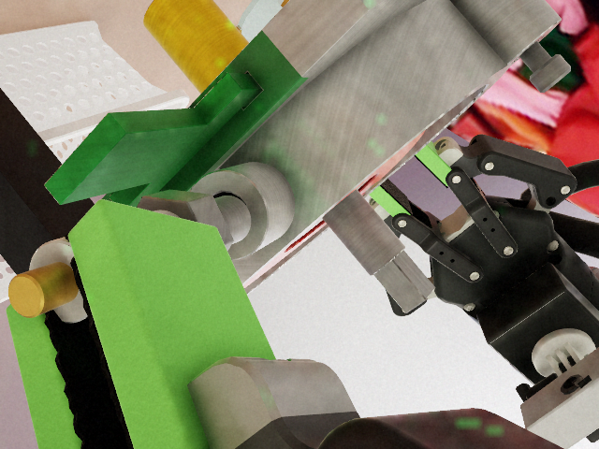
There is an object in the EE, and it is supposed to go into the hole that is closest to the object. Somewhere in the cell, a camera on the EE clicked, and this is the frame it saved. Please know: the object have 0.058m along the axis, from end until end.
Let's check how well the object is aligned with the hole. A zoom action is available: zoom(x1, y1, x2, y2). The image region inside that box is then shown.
zoom(180, 140, 310, 270)
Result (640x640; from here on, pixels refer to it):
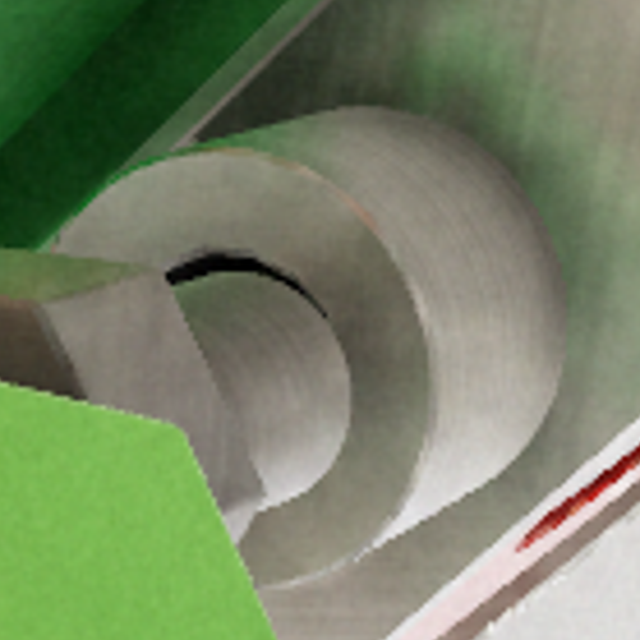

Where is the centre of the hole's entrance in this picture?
(226, 371)

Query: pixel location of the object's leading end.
(248, 386)

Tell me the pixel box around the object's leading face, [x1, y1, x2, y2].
[144, 269, 355, 502]

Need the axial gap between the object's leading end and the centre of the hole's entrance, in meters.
0.0054 m

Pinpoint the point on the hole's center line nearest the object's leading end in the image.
(172, 391)

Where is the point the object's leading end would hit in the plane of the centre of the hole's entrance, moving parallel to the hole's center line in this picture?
(301, 366)

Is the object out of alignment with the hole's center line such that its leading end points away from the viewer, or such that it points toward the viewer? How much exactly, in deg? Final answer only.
toward, 3 deg

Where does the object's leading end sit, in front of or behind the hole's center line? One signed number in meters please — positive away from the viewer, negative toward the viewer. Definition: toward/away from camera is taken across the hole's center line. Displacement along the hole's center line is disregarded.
-0.0035

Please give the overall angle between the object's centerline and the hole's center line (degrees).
3 deg
